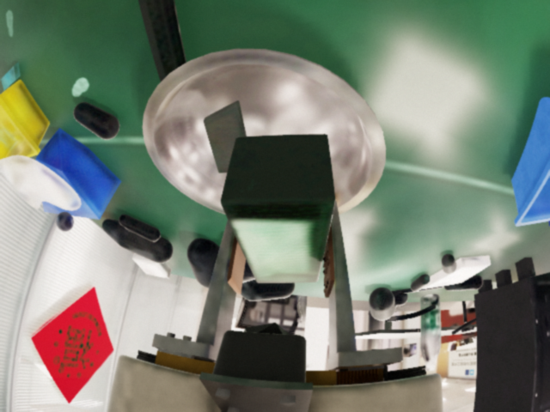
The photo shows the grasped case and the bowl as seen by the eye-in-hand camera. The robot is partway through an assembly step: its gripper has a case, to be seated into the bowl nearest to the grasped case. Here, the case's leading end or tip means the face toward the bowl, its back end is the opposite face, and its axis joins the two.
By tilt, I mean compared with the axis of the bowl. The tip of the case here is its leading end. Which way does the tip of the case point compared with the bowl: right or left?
Left
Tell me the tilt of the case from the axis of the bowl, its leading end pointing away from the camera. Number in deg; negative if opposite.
4
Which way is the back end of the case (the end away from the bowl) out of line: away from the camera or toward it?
Toward it
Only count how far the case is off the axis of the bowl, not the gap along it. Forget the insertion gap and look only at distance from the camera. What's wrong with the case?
Too close to the camera.
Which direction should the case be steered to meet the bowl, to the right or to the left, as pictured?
It should be steered to the left.
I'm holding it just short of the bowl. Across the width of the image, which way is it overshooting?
To the right.
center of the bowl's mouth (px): (258, 166)
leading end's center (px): (286, 196)
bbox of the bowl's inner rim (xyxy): [154, 64, 371, 221]
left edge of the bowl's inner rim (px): (156, 150)
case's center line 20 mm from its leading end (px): (284, 223)
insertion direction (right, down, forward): [0.14, -0.84, 0.52]
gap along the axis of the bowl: 34 mm
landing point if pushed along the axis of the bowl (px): (291, 157)
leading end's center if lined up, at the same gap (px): (249, 204)
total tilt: 6°
